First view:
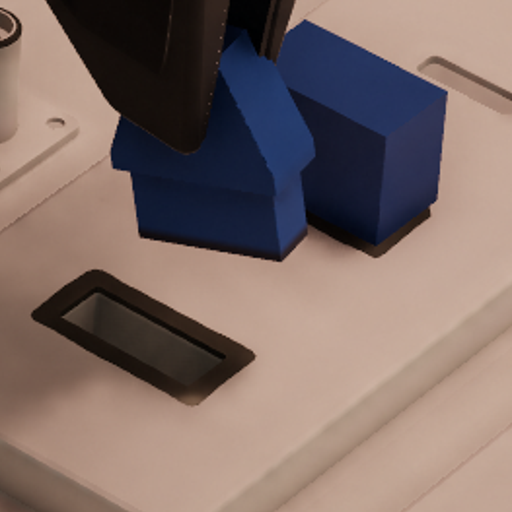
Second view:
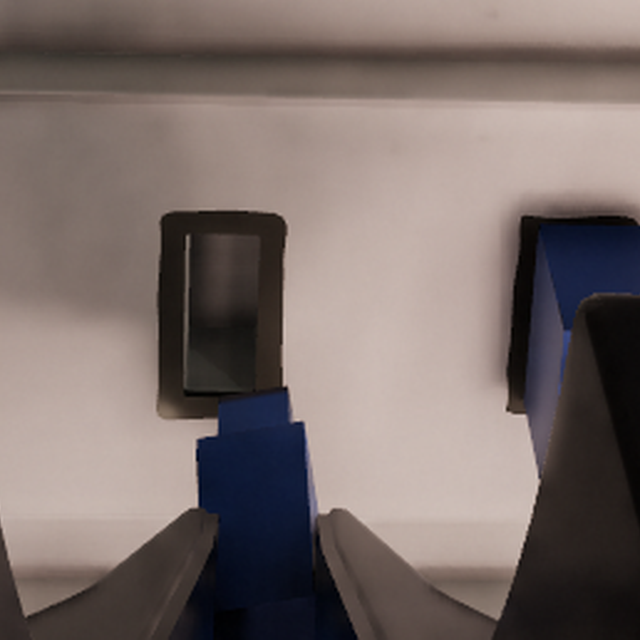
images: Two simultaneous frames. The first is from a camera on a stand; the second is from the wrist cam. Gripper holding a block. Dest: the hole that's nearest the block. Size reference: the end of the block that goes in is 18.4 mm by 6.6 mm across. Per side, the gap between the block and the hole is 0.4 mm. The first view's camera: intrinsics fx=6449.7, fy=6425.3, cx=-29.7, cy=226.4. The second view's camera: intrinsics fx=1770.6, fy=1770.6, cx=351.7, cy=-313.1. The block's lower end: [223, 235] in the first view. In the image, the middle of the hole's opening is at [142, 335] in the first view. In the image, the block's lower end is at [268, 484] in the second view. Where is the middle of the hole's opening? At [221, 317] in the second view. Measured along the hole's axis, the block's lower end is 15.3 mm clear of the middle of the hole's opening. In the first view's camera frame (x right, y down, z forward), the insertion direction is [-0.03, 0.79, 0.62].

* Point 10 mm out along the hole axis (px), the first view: [146, 267]
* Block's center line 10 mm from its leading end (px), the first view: [212, 159]
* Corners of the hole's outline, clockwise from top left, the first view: [55, 314], [97, 284], [228, 356], [188, 387]
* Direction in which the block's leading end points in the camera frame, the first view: [0.14, 0.86, 0.50]
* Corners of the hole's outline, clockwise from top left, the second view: [184, 233], [260, 234], [256, 398], [182, 397]
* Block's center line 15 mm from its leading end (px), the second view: [267, 579]
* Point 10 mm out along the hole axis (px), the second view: [217, 384]
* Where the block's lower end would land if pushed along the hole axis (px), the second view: [269, 374]
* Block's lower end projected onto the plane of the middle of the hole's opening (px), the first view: [215, 340]

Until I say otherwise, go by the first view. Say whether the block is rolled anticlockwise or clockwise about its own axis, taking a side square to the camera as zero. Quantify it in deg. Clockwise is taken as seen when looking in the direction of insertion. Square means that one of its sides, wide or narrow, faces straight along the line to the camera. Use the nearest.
Clockwise, 32°

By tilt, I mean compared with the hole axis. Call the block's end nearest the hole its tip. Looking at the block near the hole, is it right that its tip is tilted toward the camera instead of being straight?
Yes

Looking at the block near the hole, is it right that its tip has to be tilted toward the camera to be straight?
No

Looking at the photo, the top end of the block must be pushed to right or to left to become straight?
right

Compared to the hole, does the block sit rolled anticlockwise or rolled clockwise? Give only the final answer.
Anticlockwise

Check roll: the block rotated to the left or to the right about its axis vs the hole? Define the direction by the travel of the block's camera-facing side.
Right

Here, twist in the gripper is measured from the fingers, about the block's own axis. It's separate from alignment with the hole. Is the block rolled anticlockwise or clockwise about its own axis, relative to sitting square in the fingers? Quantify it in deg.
Anticlockwise, 11°

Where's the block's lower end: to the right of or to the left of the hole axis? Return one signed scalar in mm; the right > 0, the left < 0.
8

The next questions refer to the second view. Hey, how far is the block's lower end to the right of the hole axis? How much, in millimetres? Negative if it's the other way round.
5

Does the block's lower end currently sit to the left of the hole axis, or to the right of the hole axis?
Right
